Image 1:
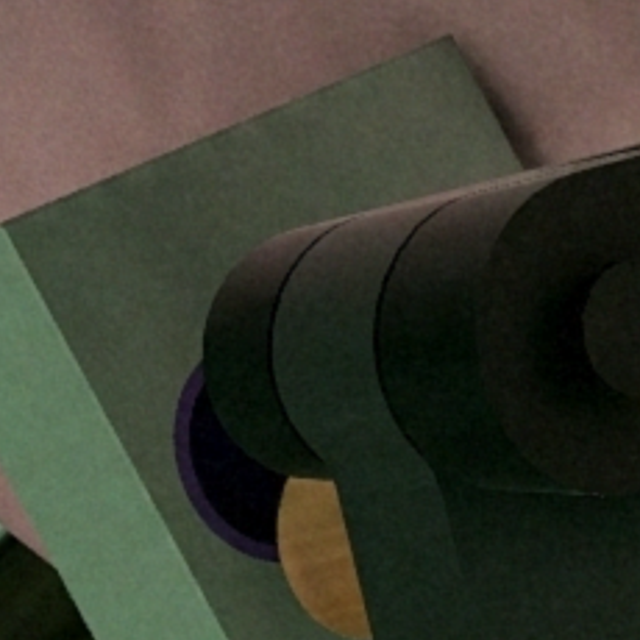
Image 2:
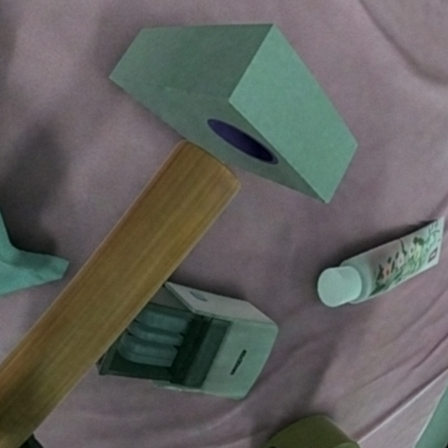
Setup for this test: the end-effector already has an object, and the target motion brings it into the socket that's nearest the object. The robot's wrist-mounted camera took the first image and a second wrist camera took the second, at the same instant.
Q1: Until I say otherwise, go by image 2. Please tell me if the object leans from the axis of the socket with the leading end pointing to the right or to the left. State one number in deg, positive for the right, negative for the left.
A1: 5.6
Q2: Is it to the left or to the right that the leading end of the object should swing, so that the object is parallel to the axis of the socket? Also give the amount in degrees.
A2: left, 5.6 degrees
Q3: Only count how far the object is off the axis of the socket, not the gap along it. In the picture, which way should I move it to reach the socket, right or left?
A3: right
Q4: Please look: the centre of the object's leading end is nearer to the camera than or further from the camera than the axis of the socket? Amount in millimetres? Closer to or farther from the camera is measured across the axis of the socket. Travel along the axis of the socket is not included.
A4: nearer, 14.2 mm
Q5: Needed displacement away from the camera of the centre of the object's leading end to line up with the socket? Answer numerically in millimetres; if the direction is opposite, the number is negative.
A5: 14.2
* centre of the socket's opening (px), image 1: [280, 444]
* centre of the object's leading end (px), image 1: [354, 535]
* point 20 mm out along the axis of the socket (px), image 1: [362, 410]
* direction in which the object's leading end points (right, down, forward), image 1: [-0.75, 0.29, 0.60]
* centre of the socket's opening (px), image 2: [242, 142]
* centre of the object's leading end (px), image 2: [212, 161]
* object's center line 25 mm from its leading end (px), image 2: [168, 217]
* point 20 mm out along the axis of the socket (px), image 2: [216, 185]
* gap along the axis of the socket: 14.7 mm
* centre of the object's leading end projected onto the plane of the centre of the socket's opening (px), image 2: [233, 126]
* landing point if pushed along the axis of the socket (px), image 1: [294, 555]
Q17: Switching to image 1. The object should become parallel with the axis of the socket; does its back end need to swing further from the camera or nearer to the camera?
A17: nearer
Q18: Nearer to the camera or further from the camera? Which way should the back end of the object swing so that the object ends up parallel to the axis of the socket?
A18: nearer
